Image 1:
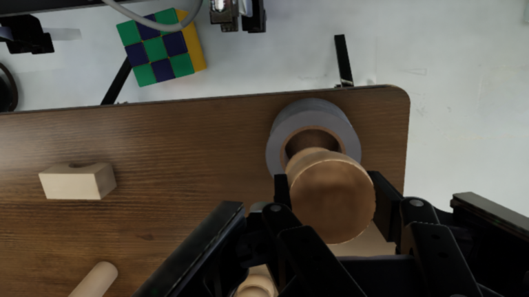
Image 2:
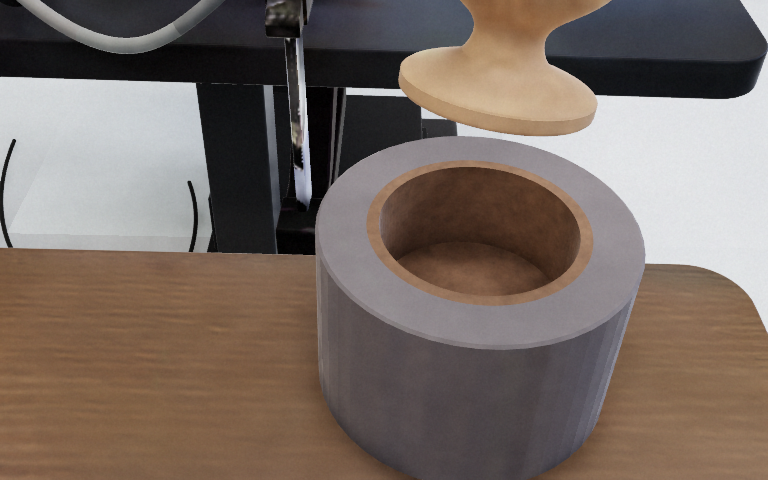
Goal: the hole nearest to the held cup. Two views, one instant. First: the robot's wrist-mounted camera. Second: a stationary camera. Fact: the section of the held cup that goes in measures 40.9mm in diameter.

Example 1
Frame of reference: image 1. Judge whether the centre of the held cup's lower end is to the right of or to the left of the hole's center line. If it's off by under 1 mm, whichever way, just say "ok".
ok

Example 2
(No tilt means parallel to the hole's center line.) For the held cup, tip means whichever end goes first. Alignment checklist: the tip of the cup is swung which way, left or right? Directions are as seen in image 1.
left

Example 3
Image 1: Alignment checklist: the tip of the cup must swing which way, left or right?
right

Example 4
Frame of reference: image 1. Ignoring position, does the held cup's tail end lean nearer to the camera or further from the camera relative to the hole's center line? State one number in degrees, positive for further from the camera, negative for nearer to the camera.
-11.3

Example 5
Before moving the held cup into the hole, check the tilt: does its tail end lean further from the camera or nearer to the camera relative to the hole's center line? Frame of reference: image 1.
Nearer

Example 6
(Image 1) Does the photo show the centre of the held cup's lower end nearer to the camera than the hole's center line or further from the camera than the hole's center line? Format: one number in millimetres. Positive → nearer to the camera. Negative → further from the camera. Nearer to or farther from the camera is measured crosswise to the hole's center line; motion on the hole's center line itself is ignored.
0
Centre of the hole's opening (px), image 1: [312, 156]
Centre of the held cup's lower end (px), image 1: [314, 175]
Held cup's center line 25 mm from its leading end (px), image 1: [320, 185]
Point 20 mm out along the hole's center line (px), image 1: [313, 167]
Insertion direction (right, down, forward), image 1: [0.11, -0.35, 0.93]
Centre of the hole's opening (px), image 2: [479, 225]
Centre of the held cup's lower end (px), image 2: [495, 98]
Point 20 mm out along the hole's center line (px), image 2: [488, 155]
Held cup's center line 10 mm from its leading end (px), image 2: [505, 51]
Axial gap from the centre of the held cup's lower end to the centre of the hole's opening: 34 mm
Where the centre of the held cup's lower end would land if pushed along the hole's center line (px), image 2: [478, 226]
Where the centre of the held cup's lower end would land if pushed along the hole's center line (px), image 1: [312, 156]

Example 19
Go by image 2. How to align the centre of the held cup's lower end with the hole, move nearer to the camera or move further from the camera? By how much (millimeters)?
0 mm
